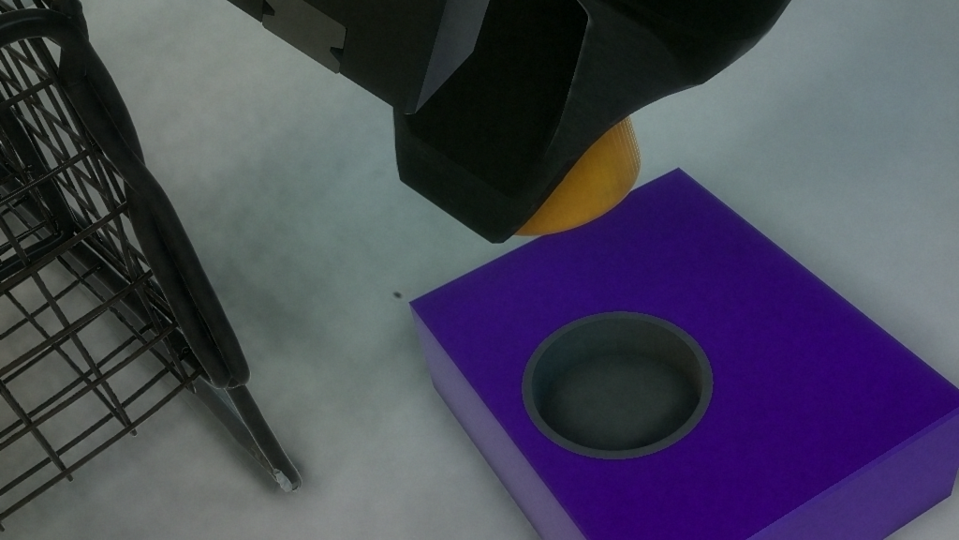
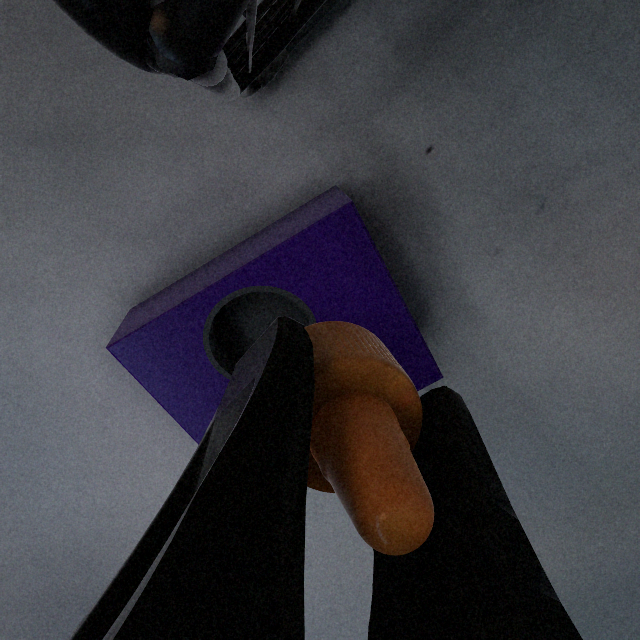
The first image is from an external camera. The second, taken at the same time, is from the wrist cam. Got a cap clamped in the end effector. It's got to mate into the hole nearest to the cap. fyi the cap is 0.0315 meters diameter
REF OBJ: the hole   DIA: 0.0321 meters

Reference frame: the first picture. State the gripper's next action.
Tilt the cap's rear end 7° right and 5° to the near side, pivoting on its leading end. Shift the cap 6.8 mm right and 15.4 mm to the near side. Then slide it straight in.
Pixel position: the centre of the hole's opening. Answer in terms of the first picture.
[615, 380]
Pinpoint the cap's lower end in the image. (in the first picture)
[552, 180]
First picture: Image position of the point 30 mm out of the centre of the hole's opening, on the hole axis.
[603, 266]
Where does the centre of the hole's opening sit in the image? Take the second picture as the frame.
[261, 339]
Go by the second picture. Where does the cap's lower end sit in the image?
[328, 384]
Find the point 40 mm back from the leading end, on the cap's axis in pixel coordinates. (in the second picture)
[390, 506]
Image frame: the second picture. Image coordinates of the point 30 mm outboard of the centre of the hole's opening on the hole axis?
[263, 395]
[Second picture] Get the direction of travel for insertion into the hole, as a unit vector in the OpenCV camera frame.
[-0.13, -0.43, 0.89]
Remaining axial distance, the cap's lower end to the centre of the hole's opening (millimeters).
37.5 mm
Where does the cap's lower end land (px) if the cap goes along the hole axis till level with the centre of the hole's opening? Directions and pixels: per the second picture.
[310, 315]
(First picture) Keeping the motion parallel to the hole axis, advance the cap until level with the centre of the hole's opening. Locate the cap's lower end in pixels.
[573, 325]
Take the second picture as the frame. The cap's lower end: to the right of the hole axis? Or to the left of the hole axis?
right
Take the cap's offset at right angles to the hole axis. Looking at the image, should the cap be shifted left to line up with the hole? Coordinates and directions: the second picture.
Yes
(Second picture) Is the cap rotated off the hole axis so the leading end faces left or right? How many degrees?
left, 5°
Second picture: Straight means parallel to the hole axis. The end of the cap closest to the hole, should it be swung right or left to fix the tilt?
It should be swung right.
